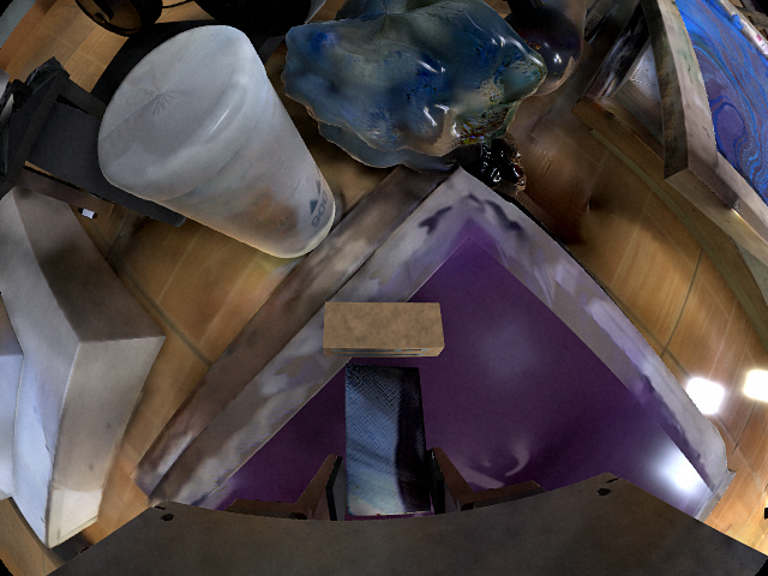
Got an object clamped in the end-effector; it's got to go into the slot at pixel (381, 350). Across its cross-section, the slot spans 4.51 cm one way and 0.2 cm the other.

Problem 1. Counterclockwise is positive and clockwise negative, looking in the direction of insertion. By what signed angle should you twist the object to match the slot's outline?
+4°
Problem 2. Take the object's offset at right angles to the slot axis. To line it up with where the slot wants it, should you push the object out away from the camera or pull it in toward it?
Pull in
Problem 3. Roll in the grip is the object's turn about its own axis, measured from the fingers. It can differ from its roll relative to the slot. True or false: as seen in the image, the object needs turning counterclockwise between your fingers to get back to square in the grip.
True
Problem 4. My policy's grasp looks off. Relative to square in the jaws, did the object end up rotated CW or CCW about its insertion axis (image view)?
CW
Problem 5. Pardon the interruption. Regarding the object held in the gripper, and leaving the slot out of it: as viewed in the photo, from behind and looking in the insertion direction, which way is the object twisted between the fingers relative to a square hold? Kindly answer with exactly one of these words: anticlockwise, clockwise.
clockwise
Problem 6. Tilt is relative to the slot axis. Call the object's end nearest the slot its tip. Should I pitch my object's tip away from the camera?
No.
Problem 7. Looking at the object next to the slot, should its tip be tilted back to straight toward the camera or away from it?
Its tip should be tilted back toward the camera.
